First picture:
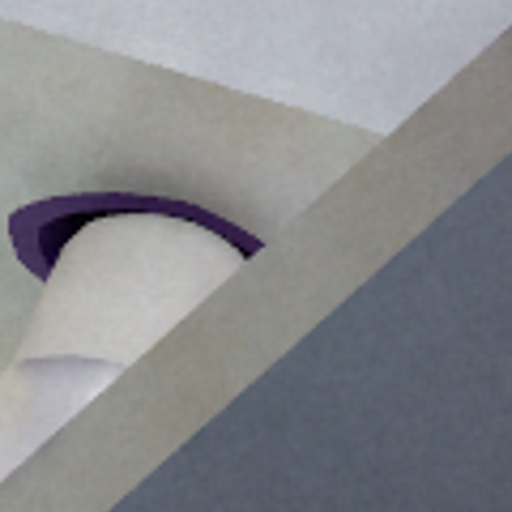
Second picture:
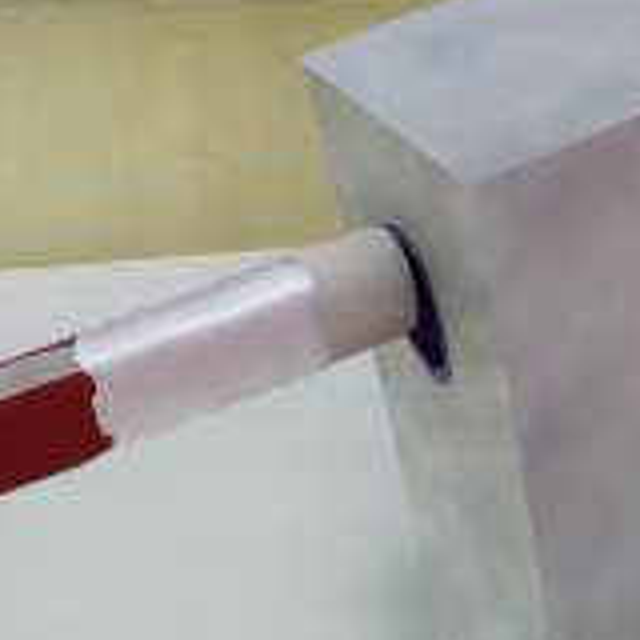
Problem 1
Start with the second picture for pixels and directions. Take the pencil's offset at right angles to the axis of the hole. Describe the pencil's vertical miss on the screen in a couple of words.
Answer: Too far up
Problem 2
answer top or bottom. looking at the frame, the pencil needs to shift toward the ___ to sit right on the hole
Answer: bottom
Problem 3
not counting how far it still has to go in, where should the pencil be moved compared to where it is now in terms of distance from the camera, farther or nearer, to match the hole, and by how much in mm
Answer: farther, 1.9 mm
